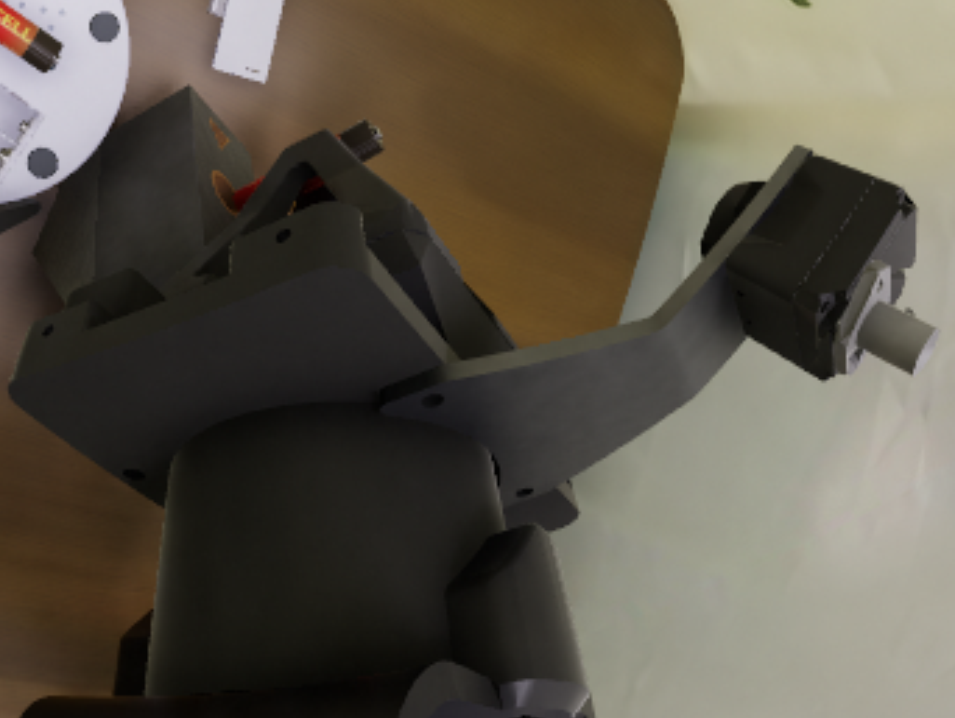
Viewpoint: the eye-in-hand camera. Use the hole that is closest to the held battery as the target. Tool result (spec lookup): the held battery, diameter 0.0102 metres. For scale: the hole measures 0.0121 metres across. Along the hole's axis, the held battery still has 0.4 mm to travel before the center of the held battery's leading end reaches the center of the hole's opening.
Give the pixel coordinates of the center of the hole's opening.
(226, 193)
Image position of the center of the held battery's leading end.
(242, 208)
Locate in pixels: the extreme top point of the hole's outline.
(216, 174)
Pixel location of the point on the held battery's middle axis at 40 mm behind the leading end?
(365, 139)
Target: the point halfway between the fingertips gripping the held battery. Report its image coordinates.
(319, 156)
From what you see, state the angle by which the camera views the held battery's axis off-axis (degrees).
71°
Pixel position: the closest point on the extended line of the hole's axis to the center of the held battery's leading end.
(228, 192)
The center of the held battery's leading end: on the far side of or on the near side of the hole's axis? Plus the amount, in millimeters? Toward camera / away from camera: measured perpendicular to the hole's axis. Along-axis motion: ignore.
Unclear from this view: somewhere between 1.0 mm to the far side and 12.0 mm to the far side. I'd look again from closer, or from another side.
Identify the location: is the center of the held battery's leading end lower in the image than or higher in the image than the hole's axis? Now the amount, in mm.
Lower, 5.6 mm
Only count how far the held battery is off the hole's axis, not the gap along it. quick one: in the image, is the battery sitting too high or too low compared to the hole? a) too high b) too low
b
